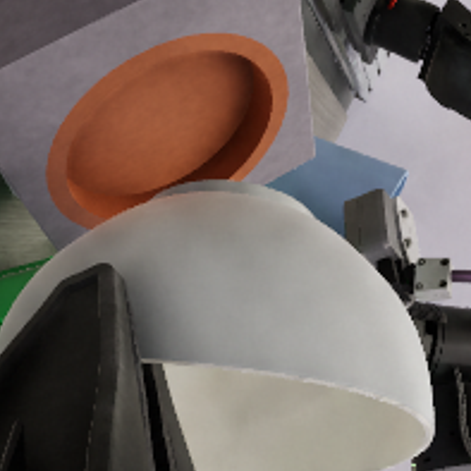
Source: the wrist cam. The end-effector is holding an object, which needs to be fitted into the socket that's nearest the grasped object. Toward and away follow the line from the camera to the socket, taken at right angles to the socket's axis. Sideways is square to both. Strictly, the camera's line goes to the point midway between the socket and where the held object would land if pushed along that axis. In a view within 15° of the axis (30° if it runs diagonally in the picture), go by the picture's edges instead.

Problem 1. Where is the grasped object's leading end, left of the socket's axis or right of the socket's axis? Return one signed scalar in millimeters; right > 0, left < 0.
-0.1
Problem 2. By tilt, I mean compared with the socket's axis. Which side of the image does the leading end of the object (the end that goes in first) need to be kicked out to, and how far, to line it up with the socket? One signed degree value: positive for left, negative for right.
33°
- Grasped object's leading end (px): (229, 230)
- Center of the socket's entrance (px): (174, 143)
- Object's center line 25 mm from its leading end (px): (220, 302)
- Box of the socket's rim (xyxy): [66, 50, 271, 221]
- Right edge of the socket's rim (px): (269, 82)
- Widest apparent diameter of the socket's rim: 228 px
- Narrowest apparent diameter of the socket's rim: 140 px
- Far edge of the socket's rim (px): (207, 195)
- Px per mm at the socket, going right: 2.9
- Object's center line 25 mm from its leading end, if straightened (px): (269, 292)
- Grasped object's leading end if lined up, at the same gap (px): (229, 230)
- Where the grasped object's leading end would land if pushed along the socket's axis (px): (173, 143)
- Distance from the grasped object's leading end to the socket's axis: 0.1 mm
